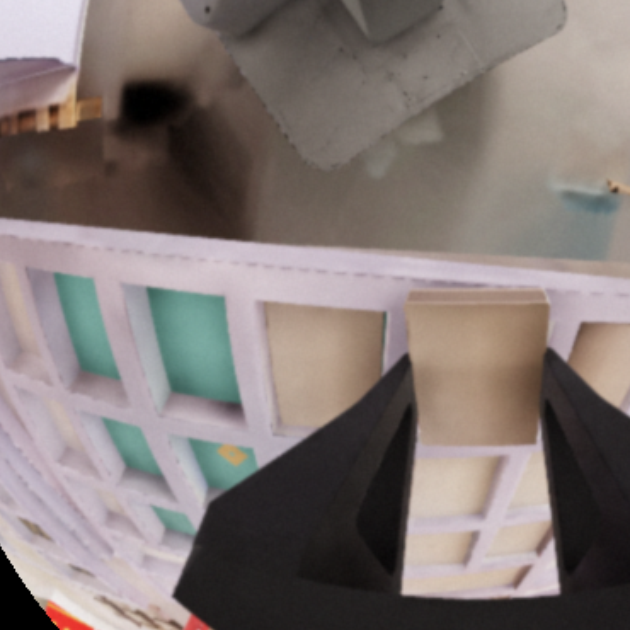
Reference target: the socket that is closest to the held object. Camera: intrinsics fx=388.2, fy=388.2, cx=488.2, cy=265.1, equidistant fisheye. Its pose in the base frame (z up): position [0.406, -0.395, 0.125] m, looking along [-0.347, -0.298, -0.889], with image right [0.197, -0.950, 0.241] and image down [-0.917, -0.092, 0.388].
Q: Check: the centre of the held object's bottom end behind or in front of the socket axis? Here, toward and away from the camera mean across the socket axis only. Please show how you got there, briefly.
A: Leading end at (477, 365), socket at (481, 388)
Gap along the axis ≈ 6.9 mm
Pushed straight in, it lands at (473, 352)
Its miss has a component of 36.2 px toward the viewer
Scale that way ≈ 2.26 px/mm
Offset = 36.2 / 2.26 = 16.0 mm
=> In front
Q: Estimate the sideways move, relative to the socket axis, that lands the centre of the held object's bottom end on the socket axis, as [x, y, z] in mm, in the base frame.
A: [-14.9, -5.9, 0.0]
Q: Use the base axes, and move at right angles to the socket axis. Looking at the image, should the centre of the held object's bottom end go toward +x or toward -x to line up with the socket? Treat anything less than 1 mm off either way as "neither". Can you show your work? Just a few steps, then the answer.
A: Move to the right ≈ -1.3 mm, along [0.44, -0.90, 0.00]
Move away from the viewer ≈ 16.0 mm, along [-0.90, -0.44, 0.00]
x: -1.3 × 0.44 + 16.0 × -0.9 = -15.0 mm
=> -x
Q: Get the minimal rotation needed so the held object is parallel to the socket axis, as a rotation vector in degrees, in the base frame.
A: [13, 0, 0]
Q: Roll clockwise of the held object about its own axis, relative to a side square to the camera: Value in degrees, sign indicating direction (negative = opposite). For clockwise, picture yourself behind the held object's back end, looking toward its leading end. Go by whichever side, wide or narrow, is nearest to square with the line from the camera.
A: -1
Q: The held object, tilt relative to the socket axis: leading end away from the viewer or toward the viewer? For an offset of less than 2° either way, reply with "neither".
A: Away
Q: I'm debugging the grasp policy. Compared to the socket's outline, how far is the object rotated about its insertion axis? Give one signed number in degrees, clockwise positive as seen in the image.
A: -11°
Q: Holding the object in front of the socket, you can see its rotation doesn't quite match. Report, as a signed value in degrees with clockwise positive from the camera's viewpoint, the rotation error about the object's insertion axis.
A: -11 degrees
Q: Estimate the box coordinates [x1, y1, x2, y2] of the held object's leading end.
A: [409, 287, 544, 425]
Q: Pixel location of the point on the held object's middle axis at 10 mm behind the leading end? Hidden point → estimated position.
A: (477, 385)
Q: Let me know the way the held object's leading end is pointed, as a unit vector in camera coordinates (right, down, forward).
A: [-0.02, -0.36, 0.93]
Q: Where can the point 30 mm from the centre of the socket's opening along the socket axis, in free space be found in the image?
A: (505, 453)
